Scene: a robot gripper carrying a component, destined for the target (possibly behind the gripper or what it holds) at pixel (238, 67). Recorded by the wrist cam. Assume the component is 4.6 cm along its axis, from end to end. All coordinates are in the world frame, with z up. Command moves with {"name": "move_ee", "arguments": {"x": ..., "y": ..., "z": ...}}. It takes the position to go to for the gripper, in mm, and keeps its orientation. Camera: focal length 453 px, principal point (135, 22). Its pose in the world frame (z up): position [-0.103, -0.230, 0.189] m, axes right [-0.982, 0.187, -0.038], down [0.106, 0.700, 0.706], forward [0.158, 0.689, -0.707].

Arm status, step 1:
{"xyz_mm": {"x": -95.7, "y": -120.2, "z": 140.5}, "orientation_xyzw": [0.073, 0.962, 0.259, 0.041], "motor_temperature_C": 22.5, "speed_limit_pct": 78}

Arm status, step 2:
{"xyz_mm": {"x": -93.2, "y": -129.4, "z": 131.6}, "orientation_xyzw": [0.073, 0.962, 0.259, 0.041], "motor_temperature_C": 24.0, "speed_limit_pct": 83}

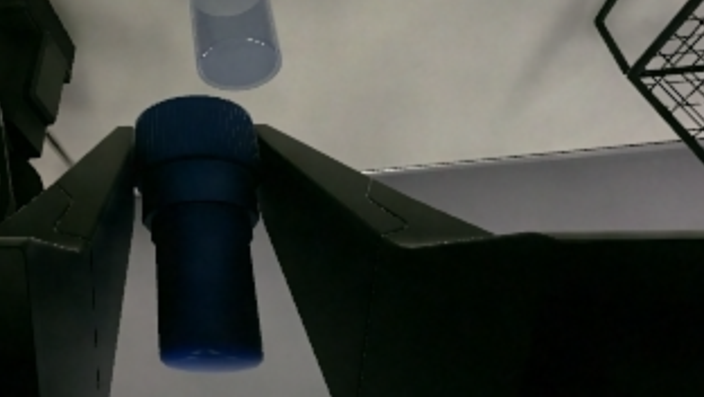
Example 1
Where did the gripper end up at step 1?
{"x": -95.7, "y": -120.2, "z": 140.5}
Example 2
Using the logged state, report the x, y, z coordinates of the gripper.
{"x": -93.2, "y": -129.4, "z": 131.6}
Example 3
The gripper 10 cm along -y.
{"name": "move_ee", "arguments": {"x": -93.2, "y": -229.4, "z": 131.6}}
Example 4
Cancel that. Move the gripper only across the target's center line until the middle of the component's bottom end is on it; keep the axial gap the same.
{"name": "move_ee", "arguments": {"x": -105.5, "y": -136.3, "z": 131.6}}
